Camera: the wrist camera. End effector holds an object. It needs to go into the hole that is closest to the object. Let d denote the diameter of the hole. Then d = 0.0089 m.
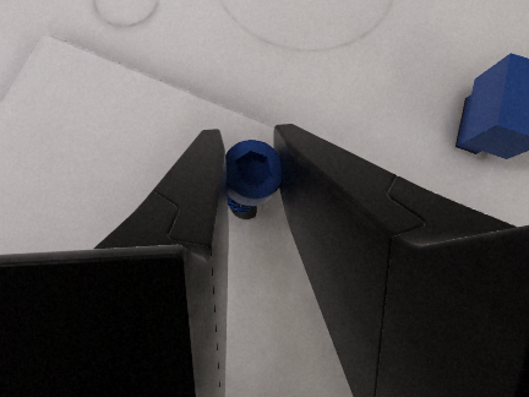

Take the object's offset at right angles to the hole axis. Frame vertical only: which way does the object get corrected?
Toward the bottom
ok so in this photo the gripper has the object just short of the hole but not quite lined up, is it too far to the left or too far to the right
too far to the left
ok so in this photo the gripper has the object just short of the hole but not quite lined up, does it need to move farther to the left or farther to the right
farther to the right
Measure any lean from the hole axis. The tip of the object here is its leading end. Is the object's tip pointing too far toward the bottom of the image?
Yes
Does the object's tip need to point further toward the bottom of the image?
No
